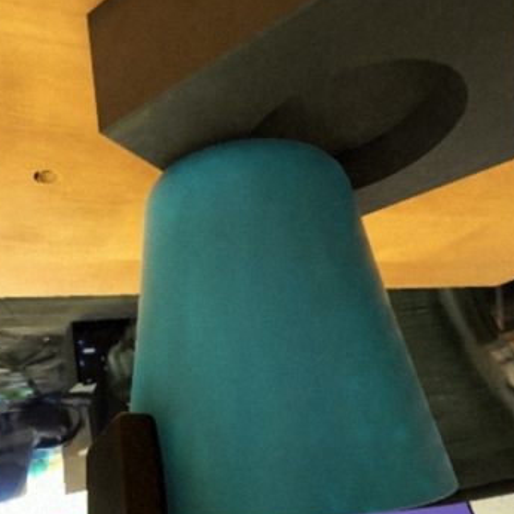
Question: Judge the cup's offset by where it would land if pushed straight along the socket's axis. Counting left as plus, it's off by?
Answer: 31.8 mm

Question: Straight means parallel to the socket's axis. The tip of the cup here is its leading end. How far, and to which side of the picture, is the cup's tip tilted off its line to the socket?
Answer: 5° to the right

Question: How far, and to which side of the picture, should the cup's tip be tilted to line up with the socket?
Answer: 5° to the left

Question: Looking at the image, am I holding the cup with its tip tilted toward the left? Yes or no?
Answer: No
